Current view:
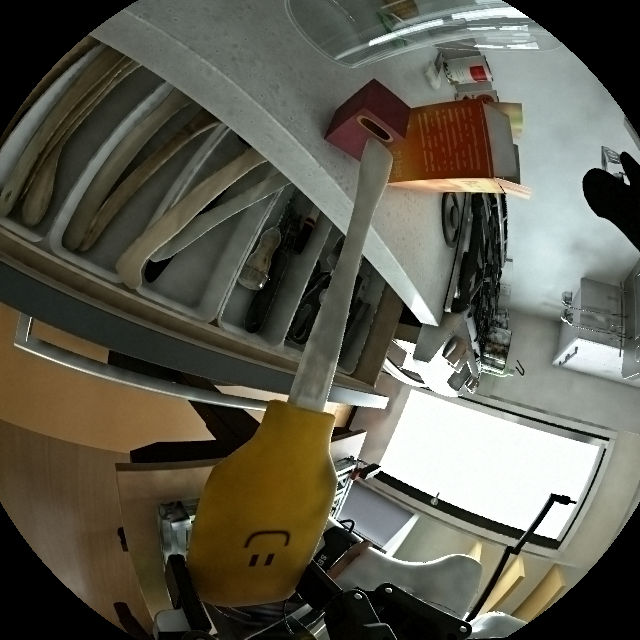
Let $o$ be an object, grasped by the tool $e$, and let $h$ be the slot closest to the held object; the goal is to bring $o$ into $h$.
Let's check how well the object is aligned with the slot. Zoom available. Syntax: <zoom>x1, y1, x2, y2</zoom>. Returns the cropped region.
<zoom>290, 50, 480, 240</zoom>
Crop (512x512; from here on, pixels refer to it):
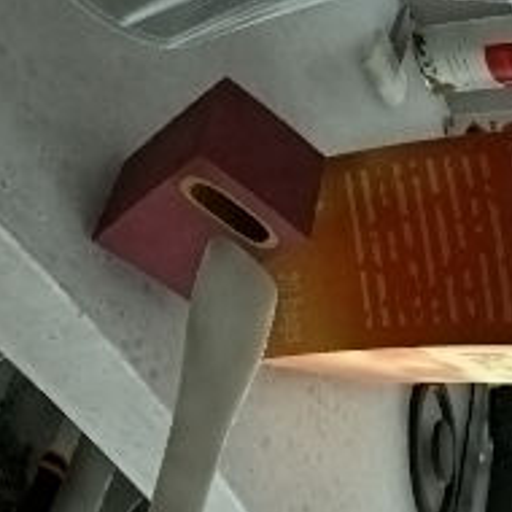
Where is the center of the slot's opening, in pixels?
(230, 213)
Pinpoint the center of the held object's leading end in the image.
(245, 261)
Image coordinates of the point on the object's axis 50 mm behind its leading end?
(211, 389)
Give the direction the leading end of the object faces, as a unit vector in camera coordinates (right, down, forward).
[0.28, -0.92, 0.26]
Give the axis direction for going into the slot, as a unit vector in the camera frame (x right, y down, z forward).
[0.28, -0.96, 0.02]
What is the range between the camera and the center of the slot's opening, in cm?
18.3 cm
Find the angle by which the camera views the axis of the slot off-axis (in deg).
44 degrees
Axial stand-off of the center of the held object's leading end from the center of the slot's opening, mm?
9 mm
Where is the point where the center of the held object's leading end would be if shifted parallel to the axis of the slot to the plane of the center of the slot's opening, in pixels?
(251, 238)
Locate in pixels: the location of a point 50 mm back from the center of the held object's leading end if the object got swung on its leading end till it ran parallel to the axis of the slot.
(203, 422)
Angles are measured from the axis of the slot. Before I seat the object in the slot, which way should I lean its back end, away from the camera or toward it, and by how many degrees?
Away from the camera, by 14 degrees.
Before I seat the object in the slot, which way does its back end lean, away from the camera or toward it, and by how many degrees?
Toward the camera, by 14 degrees.
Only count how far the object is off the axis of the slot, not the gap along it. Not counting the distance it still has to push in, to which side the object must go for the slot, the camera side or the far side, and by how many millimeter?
To the camera side, 7 mm.
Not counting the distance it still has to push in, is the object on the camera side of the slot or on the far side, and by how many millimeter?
On the far side, 7 mm.
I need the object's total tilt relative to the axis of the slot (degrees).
14 degrees
